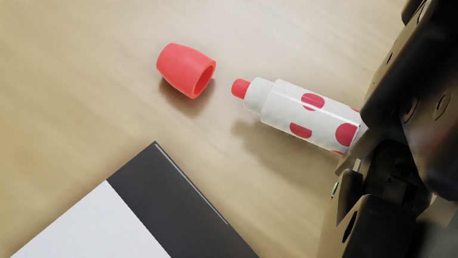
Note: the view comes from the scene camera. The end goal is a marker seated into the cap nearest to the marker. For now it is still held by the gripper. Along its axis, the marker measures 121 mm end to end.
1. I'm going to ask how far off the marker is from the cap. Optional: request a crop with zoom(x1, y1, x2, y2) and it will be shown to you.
zoom(160, 40, 360, 240)
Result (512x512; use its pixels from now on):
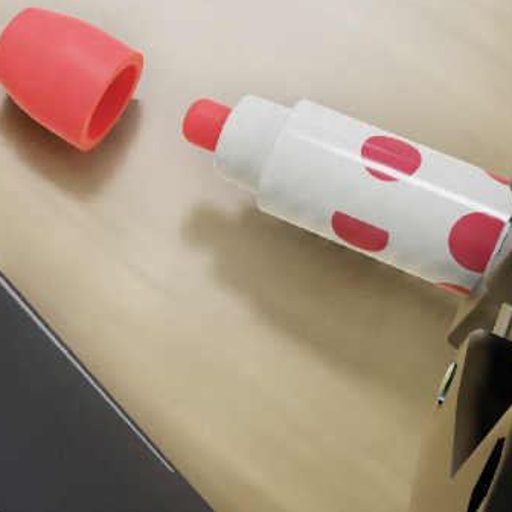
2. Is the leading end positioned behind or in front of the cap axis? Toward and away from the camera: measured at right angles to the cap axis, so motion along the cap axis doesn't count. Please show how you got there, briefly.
Leading end at [188, 116], cap at [112, 102]
Gap along the axis ≈ 13.0 mm
Pushed straight in, it lands at [115, 71]
Its miss has a component of 13.3 px toward the viewer
Scale that way ≈ 1.78 px/mm
Offset = 13.3 / 1.78 = 7.5 mm
=> in front
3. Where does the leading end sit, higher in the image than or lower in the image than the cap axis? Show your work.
Leading end at [188, 116], cap at [112, 102]
Gap along the axis ≈ 13.0 mm
Pushed straight in, it lands at [115, 71]
Its miss has a component of 27.8 px toward the top of the picture
Scale that way ≈ 6.66 px/mm
Offset = 27.8 / 6.66 = 4.2 mm
=> higher
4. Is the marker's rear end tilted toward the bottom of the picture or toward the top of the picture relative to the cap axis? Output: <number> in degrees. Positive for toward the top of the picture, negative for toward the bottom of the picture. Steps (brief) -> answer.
Leading end at [188, 116]
30 mm back along its center line: [378, 194]
If it were straight, that would be at [364, 225]
The difference has a component of 33.4 px toward the top of the picture
At about 7.15 px/mm, that's 33.4 / 7.15 = 4.7 mm
Its rear end leans asin(4.7 / 30) = 9° that way, so its leading end points toward the bottom of the picture
=> 9
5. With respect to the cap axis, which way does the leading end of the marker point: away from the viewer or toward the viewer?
away
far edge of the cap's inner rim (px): [121, 107]
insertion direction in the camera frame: [-0.83, -0.53, 0.17]
